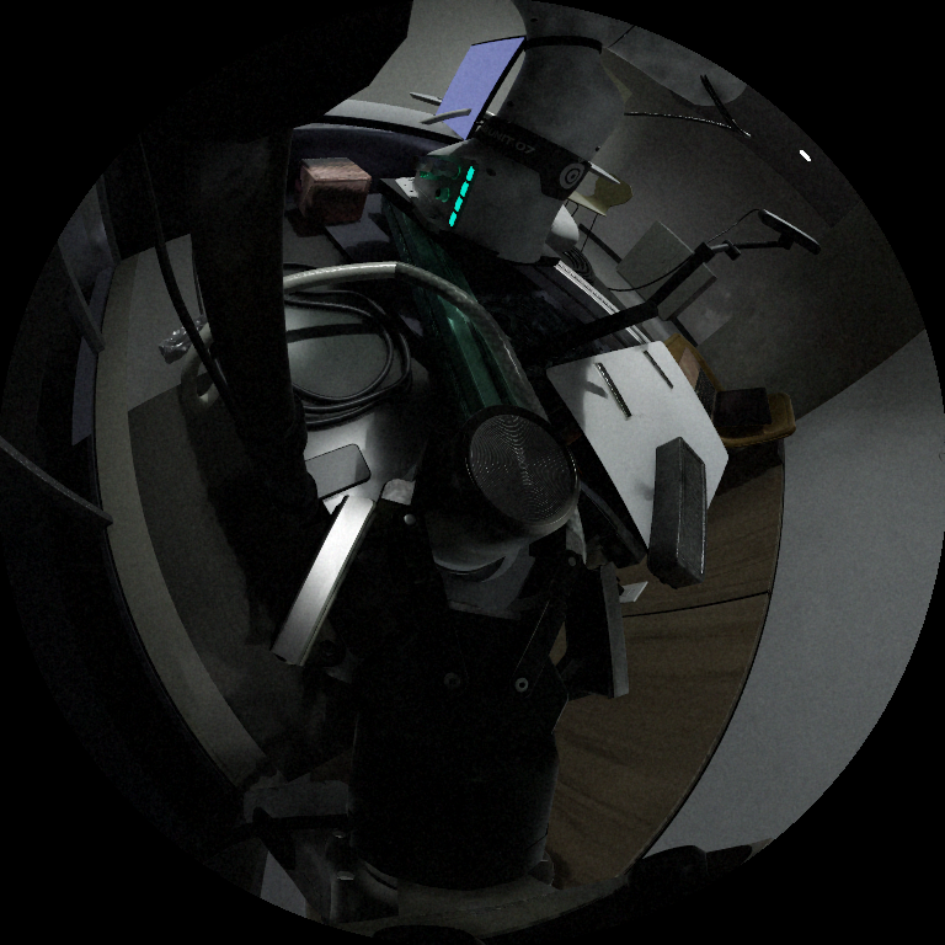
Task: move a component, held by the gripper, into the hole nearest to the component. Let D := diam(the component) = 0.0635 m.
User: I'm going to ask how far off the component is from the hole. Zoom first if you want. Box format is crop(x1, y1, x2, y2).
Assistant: crop(290, 400, 550, 660)
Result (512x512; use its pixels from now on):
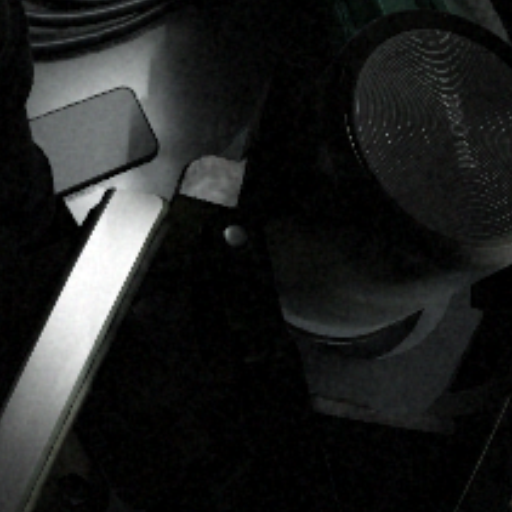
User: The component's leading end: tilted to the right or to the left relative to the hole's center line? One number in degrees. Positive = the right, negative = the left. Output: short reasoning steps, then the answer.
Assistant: Leading end at [333, 233]
50 mm back along its center line: [416, 164]
If it were straight, that would be at [415, 172]
The difference has a component of 0.9 px to the right
At about 4.12 px/mm, that's 0.9 / 4.12 = 0.2 mm
Its tail end leans asin(0.2 / 50) = 0° that way
So: 0
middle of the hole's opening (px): [363, 253]
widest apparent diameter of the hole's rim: 211 px
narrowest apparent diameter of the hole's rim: 189 px
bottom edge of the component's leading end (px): [333, 344]
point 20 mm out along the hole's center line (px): [391, 236]
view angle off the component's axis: 28°
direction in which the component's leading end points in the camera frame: [-0.40, 0.41, 0.82]
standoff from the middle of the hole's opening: 13.8 mm
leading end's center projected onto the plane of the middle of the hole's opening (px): [316, 244]
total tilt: 2°
